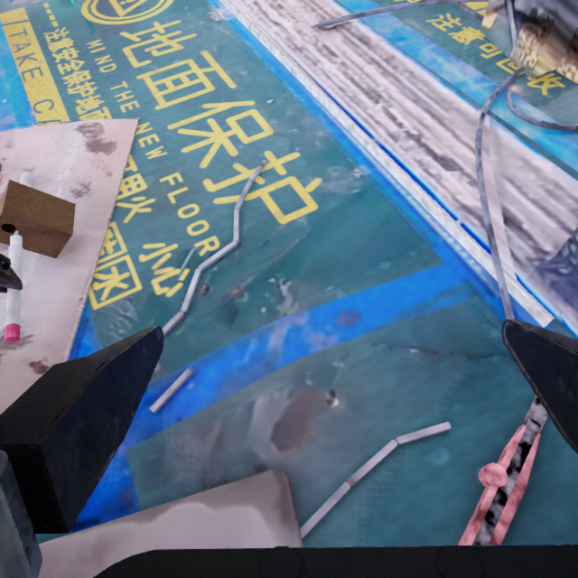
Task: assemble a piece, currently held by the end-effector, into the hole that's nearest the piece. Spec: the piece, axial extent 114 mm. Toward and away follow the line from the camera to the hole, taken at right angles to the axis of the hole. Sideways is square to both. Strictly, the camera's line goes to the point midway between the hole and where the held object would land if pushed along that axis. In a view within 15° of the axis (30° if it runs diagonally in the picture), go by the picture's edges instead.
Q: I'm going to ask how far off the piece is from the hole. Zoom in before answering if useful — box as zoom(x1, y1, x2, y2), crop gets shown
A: zoom(0, 190, 100, 290)
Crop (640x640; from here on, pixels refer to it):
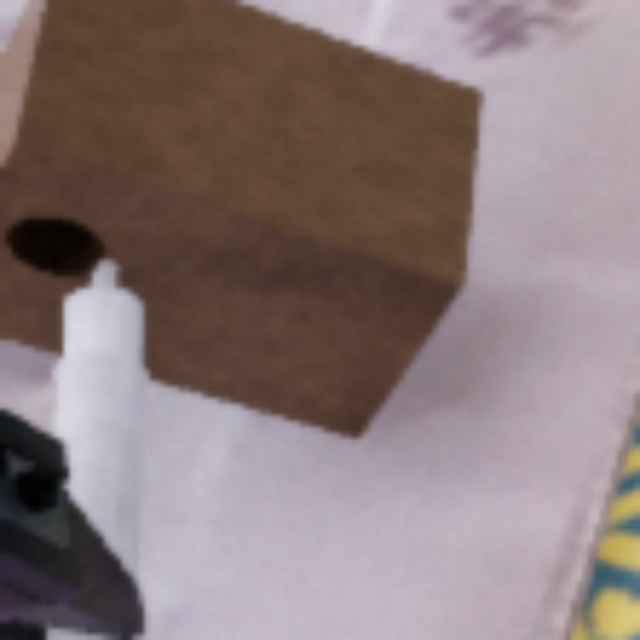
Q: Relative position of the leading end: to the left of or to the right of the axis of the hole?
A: Right
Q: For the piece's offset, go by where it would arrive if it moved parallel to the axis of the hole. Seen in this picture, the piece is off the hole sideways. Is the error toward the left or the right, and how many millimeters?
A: Toward the right, 6.4 mm
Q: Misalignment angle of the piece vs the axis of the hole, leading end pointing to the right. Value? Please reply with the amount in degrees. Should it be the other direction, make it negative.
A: -5.5
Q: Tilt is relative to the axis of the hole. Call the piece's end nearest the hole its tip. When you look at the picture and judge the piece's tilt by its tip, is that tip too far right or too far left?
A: The tip is too far left.
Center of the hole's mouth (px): x=56, y=246
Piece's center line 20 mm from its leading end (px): x=102, y=370
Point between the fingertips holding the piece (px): x=102, y=626
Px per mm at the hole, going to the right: 8.2
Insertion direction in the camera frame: [-0.21, -0.81, 0.55]
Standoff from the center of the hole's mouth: 3.7 mm
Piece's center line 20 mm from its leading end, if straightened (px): x=86, y=365
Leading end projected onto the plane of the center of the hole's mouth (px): x=110, y=243
